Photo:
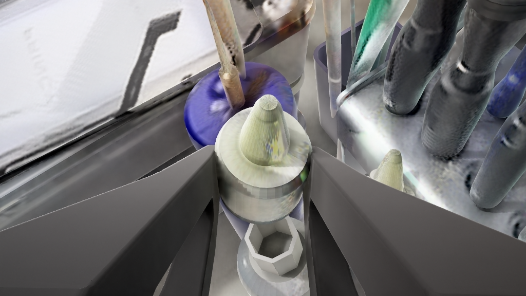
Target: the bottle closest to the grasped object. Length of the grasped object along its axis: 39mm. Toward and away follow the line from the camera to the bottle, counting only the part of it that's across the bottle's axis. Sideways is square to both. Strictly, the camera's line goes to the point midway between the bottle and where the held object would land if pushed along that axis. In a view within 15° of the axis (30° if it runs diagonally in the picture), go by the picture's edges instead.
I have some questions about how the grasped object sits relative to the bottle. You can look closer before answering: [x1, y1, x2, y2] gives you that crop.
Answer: [140, 10, 420, 290]
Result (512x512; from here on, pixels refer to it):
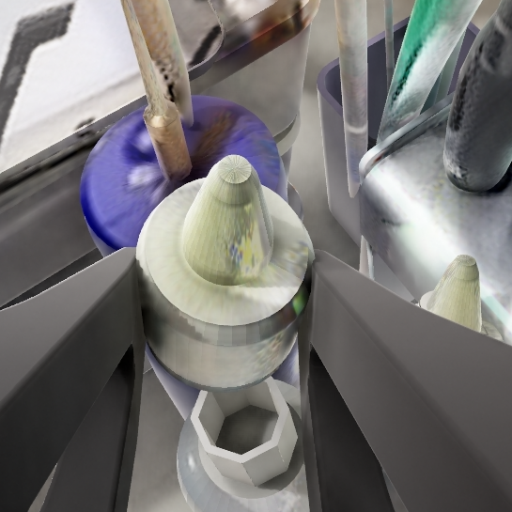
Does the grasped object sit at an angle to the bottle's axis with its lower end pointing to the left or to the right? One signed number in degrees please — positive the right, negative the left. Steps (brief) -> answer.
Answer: Lower end at (218, 318)
30 mm back along its center line: (224, 210)
If it were straight, that would be at (173, 209)
The difference has a component of 45.6 px to the right
At about 8.9 px/mm, that's 45.6 / 8.9 = 5.1 mm
Its top leans asin(5.1 / 30) = 10° that way, so its lower end points to the left
So: -10
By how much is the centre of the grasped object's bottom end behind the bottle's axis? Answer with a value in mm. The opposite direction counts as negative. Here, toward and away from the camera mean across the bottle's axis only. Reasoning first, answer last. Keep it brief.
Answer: Lower end at (218, 318), bottle at (238, 413)
Gap along the axis ≈ 36.9 mm
Pushed straight on, it lands at (252, 400)
Its miss has a component of 6.4 px away from the viewer
Scale that way ≈ 5.22 px/mm
Offset = 6.4 / 5.22 = 1.2 mm
So: 1.2
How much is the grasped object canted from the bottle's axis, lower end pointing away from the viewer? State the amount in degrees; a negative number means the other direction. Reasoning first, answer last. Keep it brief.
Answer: Lower end at (218, 318)
30 mm back along its center line: (224, 210)
If it were straight, that would be at (173, 209)
The difference has a component of 19.1 px toward the viewer
At about 7.43 px/mm, that's 19.1 / 7.43 = 2.6 mm
Its top leans asin(2.6 / 30) = 5° that way, so its lower end points away from the viewer
So: 5
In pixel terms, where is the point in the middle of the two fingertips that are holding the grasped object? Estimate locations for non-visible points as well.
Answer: (223, 288)
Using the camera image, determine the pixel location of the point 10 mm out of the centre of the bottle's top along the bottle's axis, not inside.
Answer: (230, 395)
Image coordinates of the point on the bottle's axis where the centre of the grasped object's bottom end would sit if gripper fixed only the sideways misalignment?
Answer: (201, 334)
